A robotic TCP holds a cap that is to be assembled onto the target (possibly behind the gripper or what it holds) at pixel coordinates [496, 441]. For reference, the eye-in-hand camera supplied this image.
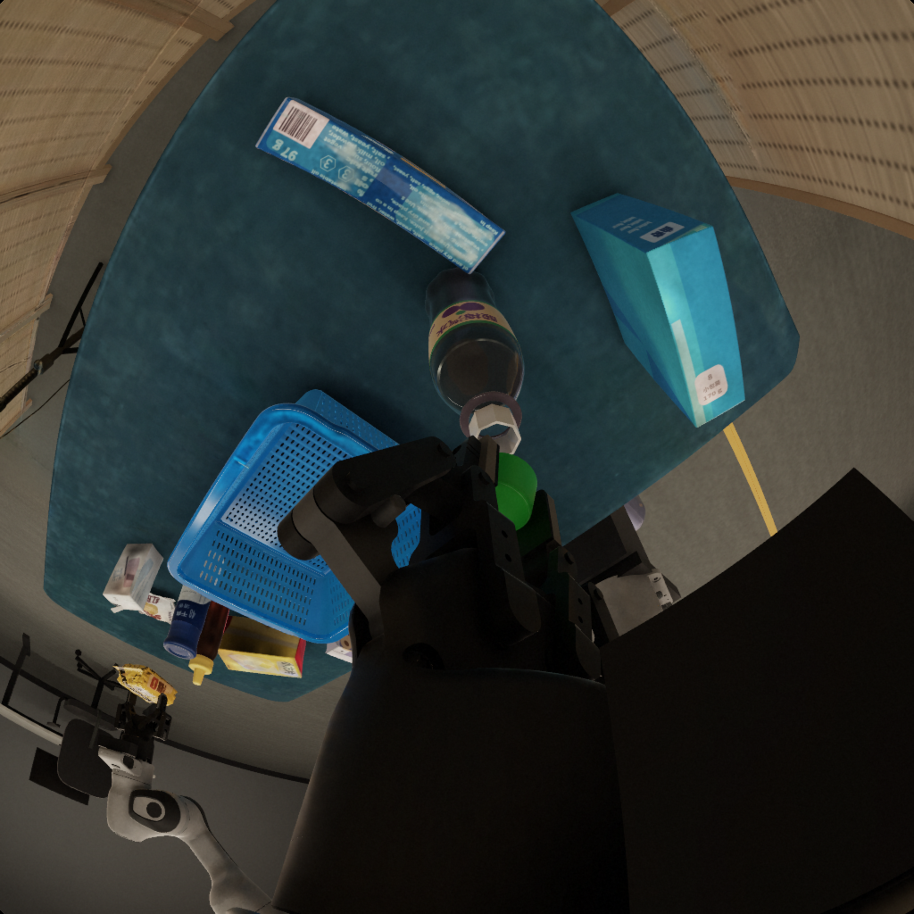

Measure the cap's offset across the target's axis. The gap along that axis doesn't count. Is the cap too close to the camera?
Yes.
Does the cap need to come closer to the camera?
No.
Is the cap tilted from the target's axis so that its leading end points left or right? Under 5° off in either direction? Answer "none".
right
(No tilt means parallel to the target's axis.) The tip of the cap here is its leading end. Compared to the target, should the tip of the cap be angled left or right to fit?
Left.
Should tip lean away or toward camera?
toward
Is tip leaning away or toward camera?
away
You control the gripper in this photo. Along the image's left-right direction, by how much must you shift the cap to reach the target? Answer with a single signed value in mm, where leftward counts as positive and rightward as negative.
-1.5 mm
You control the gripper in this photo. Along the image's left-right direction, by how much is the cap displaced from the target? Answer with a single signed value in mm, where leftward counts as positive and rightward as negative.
+1.5 mm
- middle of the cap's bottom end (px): x=503, y=480
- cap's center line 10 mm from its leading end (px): x=498, y=495
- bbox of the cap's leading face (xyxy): [470, 452, 537, 506]
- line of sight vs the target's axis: 38°
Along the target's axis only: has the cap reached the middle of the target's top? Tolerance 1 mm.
no
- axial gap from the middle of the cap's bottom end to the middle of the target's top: 32.1 mm
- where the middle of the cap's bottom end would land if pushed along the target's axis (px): x=492, y=438
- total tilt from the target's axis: 20°
